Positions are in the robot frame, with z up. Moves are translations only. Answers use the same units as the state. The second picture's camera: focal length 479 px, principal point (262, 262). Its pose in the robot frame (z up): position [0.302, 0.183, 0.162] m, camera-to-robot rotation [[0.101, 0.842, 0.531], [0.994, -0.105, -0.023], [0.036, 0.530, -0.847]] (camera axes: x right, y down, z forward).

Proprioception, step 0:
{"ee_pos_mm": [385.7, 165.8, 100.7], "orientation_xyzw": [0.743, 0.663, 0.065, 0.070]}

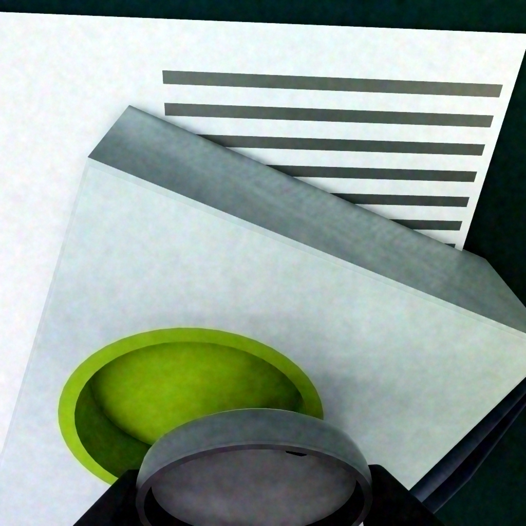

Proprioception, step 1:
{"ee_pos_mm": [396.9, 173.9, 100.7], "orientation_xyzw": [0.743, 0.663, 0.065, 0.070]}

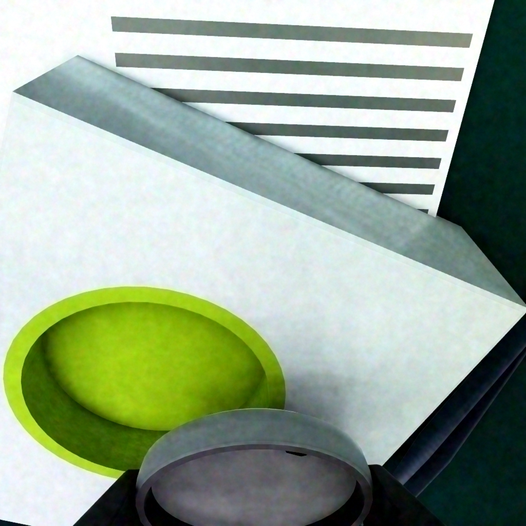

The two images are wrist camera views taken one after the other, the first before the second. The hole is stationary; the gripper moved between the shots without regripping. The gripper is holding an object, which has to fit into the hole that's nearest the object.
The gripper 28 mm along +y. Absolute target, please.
[396.9, 201.9, 100.7]

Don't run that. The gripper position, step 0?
[385.7, 165.8, 100.7]

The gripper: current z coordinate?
100.7
